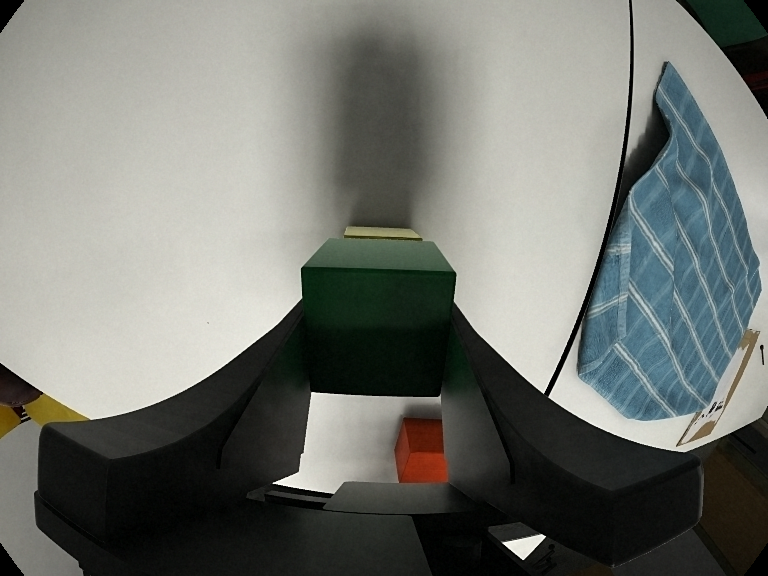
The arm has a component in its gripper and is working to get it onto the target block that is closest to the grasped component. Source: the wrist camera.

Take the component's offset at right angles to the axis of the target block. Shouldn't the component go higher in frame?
No

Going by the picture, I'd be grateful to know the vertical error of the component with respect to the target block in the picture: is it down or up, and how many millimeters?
Up, 6.2 mm

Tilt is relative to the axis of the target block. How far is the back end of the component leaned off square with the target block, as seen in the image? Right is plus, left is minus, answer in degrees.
-5°

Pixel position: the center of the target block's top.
(381, 275)

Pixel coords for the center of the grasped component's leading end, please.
(379, 289)

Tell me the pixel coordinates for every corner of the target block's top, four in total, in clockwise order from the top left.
(343, 234), (423, 238), (417, 312), (341, 311)

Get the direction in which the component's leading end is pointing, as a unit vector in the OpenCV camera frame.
[0.01, -0.34, 0.94]

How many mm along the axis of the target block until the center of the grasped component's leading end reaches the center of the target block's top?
48.9 mm

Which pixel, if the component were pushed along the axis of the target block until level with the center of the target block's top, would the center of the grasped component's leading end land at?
(375, 265)
